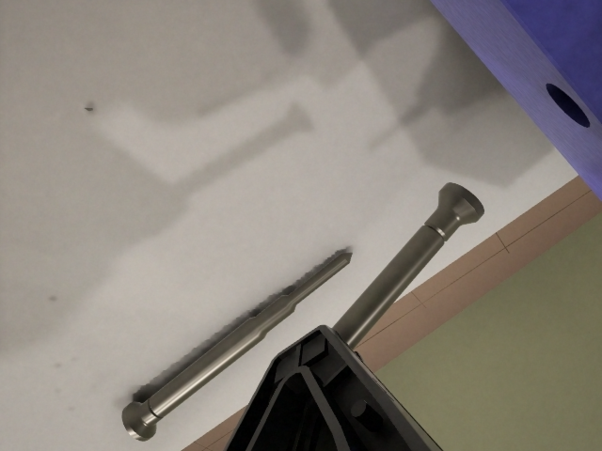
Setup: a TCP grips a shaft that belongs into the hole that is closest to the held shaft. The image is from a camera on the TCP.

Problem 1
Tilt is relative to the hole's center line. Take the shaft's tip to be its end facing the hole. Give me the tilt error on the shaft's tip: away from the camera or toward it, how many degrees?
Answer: Away from the camera, 24°

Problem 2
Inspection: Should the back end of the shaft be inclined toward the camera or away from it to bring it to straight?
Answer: The back end should be inclined 24° away from the camera.

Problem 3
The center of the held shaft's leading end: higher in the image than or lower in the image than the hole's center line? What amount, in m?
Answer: 0.0011 m lower

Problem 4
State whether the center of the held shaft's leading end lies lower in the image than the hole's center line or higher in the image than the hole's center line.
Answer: lower

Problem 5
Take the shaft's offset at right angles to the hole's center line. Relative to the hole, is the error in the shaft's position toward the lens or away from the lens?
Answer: Away from the lens
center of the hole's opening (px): x=567, y=105
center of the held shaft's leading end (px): x=465, y=197
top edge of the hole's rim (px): x=546, y=83
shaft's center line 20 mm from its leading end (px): x=405, y=266
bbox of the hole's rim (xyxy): [546, 83, 590, 127]
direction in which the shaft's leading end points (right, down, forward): [0.67, -0.72, 0.16]
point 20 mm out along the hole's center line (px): x=482, y=176
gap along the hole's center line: 0.0253 m
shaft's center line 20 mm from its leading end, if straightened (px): x=393, y=257
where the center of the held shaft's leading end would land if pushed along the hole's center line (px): x=566, y=113
